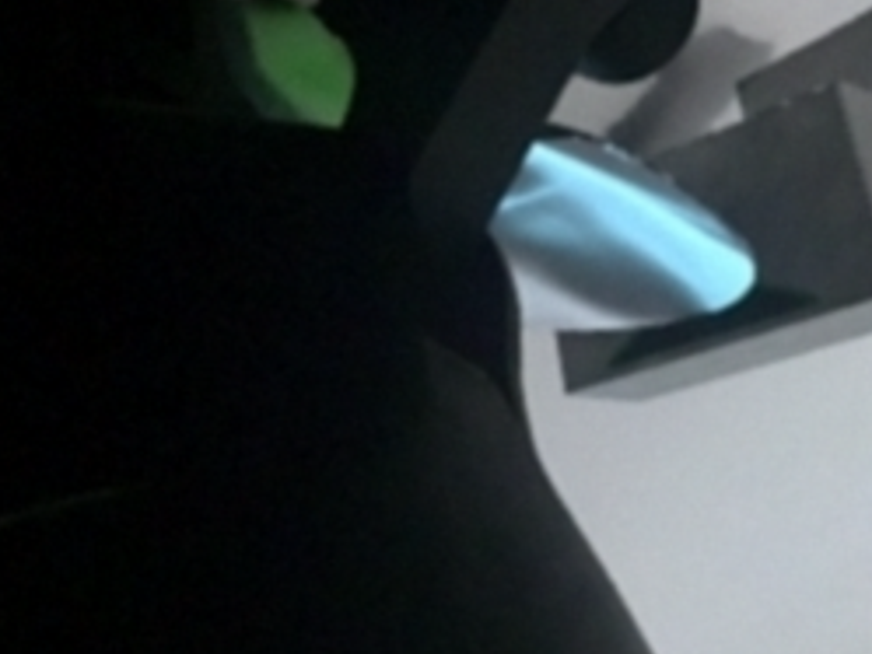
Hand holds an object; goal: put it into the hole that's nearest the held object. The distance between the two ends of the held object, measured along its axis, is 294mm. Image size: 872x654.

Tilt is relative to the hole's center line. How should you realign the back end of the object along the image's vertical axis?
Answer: Tilt it down
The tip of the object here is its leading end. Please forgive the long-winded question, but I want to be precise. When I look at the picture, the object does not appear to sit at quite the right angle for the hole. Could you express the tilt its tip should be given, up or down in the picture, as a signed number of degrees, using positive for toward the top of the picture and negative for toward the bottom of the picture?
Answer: +9°
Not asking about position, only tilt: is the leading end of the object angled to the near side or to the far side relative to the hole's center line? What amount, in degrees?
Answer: far side, 10°
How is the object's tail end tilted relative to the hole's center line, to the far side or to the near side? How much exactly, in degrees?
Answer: near side, 10°
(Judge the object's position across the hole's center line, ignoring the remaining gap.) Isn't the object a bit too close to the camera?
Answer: Yes
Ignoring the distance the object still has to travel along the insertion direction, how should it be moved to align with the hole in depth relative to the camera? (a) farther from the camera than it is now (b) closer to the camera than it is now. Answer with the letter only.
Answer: a
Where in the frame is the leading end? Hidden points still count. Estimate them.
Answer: (692, 313)
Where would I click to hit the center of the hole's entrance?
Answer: (704, 317)
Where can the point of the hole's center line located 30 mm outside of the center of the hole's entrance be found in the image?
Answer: (631, 306)
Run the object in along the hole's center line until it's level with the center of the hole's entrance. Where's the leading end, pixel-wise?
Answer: (711, 316)
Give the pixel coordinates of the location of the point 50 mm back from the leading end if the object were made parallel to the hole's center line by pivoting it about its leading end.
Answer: (563, 293)
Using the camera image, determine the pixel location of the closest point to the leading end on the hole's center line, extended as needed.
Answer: (685, 314)
